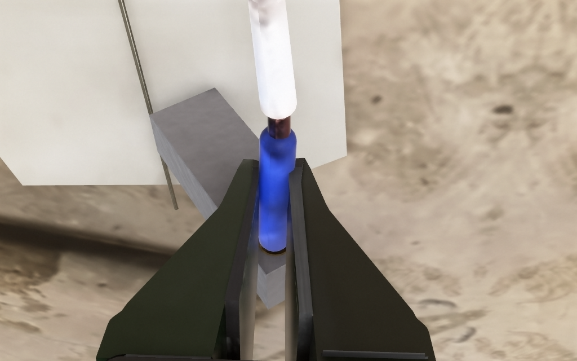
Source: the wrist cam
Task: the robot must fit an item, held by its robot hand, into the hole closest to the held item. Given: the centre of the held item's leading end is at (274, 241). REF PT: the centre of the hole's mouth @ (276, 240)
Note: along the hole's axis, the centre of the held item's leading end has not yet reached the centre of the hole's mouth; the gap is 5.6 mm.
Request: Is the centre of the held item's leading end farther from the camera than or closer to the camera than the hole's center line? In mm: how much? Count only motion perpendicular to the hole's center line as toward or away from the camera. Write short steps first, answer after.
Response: Leading end at (274, 241), hole at (276, 240)
Gap along the axis ≈ 5.6 mm
Pushed straight in, it lands at (274, 251)
Its miss has a component of 11.4 px closer to the camera
Scale that way ≈ 2.52 px/mm
Offset = 11.4 / 2.52 = 4.5 mm
Final answer: 4.5 mm closer

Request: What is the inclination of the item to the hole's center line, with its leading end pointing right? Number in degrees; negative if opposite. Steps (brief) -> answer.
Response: Leading end at (274, 241)
50 mm back along its center line: (271, 136)
If it were straight, that would be at (269, 132)
The difference has a component of 1.2 px right
At about 3.83 px/mm, that's 1.2 / 3.83 = 0.3 mm
Its tail end leans asin(0.3 / 50) = 0° that way
Final answer: 0

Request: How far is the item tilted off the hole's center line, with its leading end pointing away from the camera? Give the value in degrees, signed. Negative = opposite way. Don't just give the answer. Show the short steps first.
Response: Leading end at (274, 241)
50 mm back along its center line: (271, 136)
If it were straight, that would be at (269, 132)
The difference has a component of 4.9 px closer to the camera
At about 2.75 px/mm, that's 4.9 / 2.75 = 1.8 mm
Its tail end leans asin(1.8 / 50) = 2° that way, so its leading end points farther from the camera
Final answer: 2

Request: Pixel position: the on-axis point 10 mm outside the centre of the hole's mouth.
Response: (275, 222)

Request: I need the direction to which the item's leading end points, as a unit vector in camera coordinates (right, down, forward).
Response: [0.00, 0.62, 0.79]
